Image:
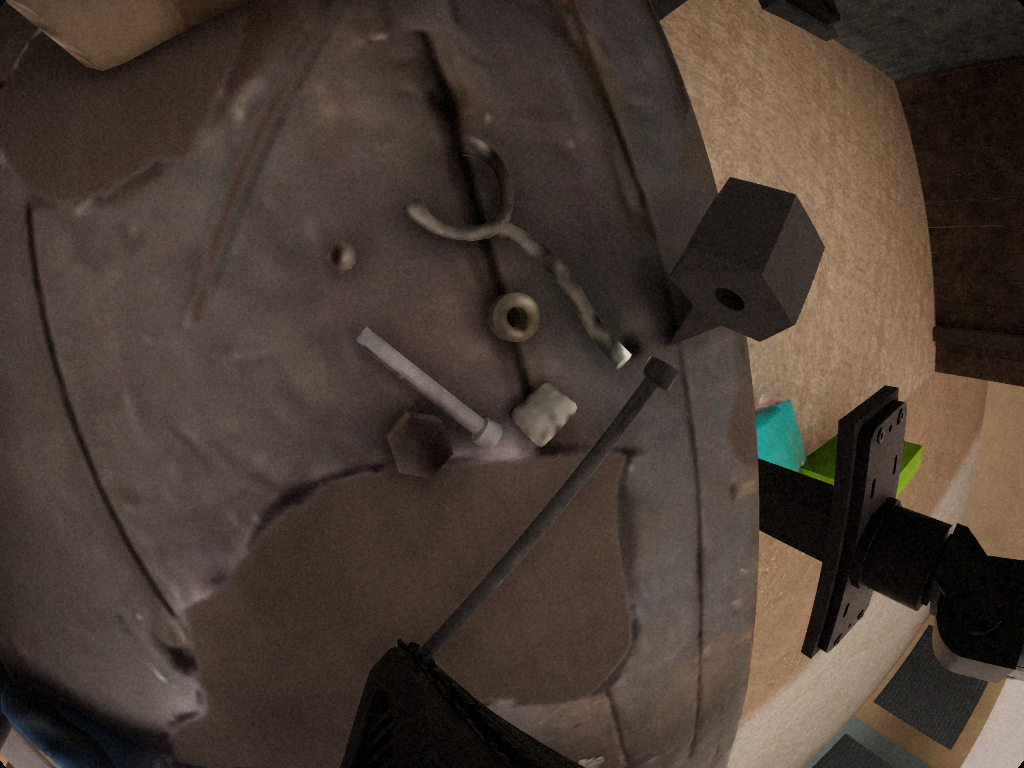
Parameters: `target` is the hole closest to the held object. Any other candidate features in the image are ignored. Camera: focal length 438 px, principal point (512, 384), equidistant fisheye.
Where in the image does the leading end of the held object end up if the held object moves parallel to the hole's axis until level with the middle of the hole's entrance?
(709, 285)
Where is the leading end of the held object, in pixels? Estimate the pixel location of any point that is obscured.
(665, 364)
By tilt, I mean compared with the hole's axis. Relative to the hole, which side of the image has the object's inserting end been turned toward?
Right
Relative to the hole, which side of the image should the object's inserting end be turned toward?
Left
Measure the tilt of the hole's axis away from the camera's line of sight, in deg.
61 degrees
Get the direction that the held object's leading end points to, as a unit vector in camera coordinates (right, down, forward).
[0.60, -0.80, -0.03]
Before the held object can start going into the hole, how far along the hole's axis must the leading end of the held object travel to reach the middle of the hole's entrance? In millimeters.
23.4 mm
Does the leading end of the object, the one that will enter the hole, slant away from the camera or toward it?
toward
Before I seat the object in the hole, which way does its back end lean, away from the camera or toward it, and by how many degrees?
Away from the camera, by 5 degrees.
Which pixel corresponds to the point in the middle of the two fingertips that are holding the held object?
(396, 660)
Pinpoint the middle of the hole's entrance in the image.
(729, 299)
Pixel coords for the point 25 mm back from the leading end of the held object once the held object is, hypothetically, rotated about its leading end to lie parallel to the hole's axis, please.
(606, 458)
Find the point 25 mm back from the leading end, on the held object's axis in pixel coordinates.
(599, 454)
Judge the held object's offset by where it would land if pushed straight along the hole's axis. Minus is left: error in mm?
-5.9 mm
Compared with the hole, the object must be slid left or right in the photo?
Right
